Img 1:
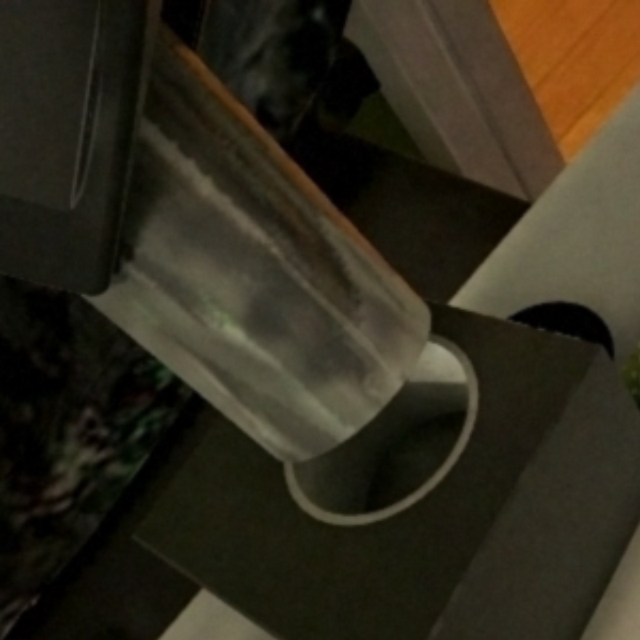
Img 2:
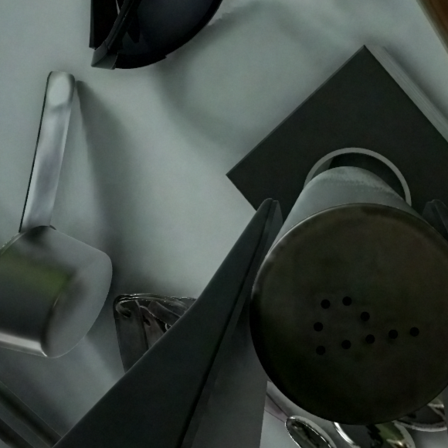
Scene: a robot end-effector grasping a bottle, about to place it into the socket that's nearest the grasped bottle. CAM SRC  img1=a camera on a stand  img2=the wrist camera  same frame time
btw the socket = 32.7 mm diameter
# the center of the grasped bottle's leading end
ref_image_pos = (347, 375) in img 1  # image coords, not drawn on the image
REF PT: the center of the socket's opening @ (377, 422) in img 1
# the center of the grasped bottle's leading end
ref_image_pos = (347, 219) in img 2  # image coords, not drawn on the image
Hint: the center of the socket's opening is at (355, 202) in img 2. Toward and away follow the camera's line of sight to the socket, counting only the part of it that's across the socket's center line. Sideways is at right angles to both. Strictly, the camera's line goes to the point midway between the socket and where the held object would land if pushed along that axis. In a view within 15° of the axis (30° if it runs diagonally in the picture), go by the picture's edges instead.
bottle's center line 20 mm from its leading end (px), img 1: (253, 285)
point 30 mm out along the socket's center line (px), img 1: (268, 312)
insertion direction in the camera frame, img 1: [0.42, 0.57, 0.71]
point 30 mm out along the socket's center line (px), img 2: (330, 234)
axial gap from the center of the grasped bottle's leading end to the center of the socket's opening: 12.2 mm
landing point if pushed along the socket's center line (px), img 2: (355, 207)
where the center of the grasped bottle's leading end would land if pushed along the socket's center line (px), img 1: (387, 416)
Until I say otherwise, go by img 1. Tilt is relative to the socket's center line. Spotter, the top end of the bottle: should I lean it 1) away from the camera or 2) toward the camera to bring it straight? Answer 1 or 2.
2
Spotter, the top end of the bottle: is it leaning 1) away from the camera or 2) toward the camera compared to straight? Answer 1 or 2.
1
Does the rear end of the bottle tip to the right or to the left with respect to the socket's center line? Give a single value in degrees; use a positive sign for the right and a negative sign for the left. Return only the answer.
-2
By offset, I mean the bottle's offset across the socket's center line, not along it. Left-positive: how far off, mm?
-1.7 mm
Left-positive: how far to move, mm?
1.7 mm
